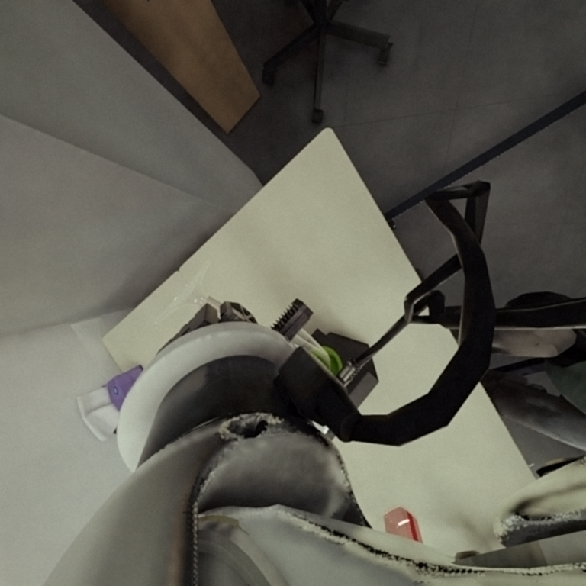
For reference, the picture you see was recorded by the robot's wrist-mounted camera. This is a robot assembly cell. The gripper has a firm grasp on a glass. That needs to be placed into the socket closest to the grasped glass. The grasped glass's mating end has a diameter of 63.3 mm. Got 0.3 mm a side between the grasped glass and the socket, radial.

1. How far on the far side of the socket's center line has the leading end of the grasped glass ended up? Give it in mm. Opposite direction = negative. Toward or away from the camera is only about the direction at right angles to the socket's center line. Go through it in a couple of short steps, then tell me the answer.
Leading end at x=312, y=369, socket at x=316, y=372
Gap along the axis ≈ 9.1 mm
Pushed straight in, it lands at x=316, y=372
Its miss has a component of 0.5 px farther from the camera
Scale that way ≈ 0.64 px/mm
Offset = 0.5 / 0.64 = 0.8 mm
Answer: 0.8

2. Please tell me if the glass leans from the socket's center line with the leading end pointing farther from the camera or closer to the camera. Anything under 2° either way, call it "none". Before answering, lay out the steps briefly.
If it were straight, the glass would be seen about 37° from end-on
It's seen about 47° from end-on
Its tail end leans 47 - 37 = 10° farther from the camera, so its leading end points closer to the camera
Answer: closer
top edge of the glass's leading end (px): x=322, y=349
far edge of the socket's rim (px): x=301, y=362
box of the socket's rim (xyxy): [297, 349, 339, 399]
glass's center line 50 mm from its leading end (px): x=285, y=352
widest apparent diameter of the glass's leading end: 47 px
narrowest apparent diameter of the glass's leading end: 31 px
